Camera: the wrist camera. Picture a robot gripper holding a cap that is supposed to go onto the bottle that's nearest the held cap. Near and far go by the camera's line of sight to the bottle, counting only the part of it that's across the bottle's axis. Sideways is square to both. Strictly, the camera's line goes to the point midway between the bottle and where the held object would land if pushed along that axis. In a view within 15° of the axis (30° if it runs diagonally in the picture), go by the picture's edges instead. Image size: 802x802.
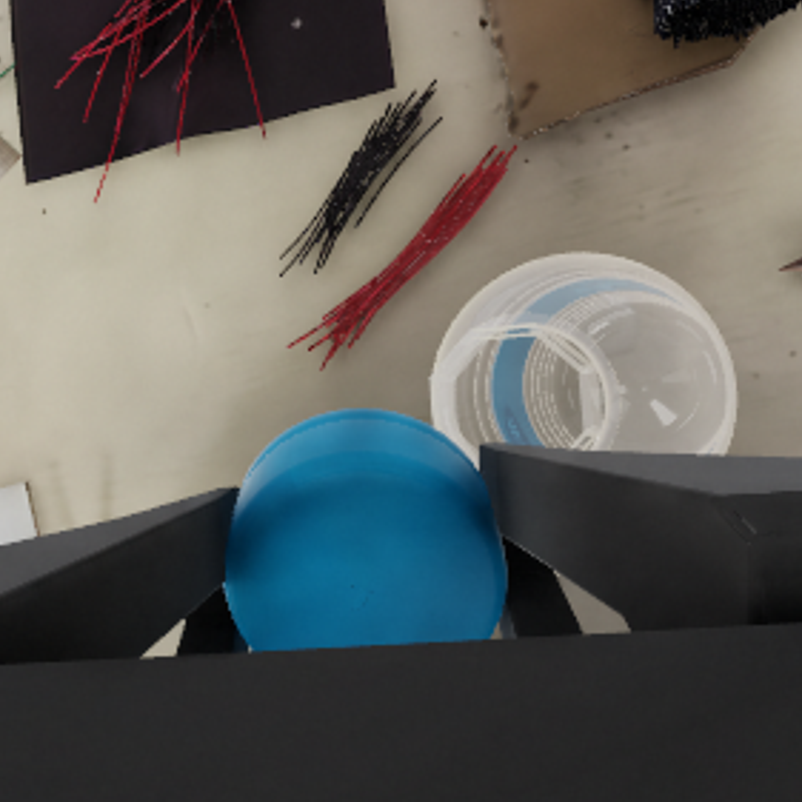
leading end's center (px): (363, 527)
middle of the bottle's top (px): (508, 404)
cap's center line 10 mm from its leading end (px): (363, 569)
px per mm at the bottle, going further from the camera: 6.2

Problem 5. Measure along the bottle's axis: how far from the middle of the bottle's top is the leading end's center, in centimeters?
Unclear when looking along the axis: probably 2.70 to 4.30 cm. A side view would settle it.
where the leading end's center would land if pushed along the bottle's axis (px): (447, 491)
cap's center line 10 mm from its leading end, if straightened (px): (331, 540)

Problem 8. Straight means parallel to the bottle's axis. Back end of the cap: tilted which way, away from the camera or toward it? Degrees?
Toward the camera, 14°

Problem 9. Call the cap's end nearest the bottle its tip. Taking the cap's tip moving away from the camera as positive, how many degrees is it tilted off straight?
14°

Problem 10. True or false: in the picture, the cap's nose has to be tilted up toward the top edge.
False

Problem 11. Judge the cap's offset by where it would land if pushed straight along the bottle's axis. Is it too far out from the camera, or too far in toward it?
Too far out from the camera, 14.1 mm.

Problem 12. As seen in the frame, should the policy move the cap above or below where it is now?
Above
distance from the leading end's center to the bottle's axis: 1.75 cm
